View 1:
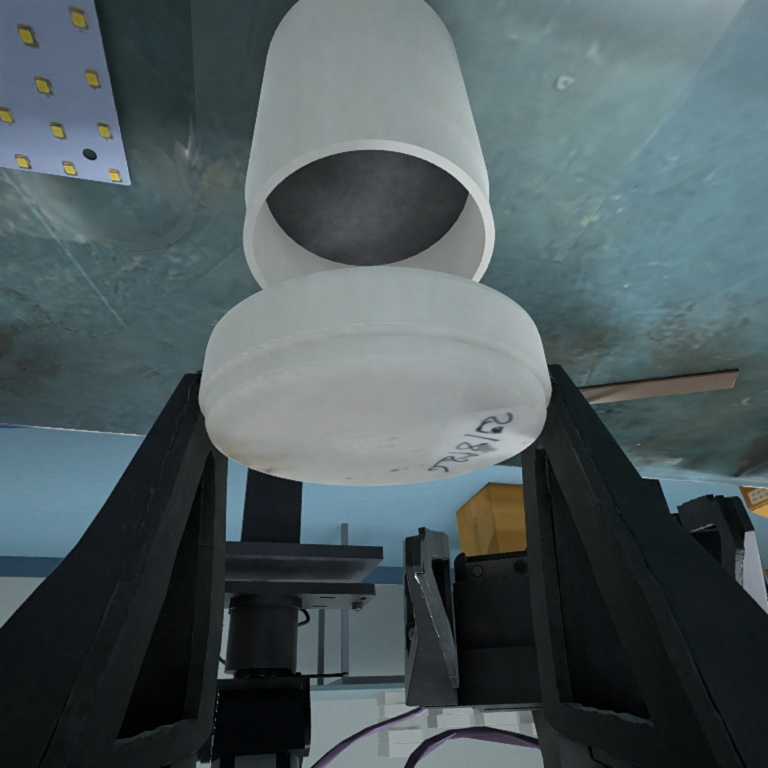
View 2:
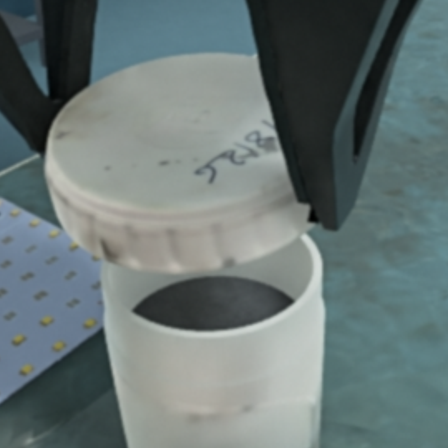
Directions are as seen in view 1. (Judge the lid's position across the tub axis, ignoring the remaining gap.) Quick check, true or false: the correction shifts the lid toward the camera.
True
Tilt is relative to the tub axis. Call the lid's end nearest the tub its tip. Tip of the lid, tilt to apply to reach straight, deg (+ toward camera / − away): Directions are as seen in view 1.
-7°
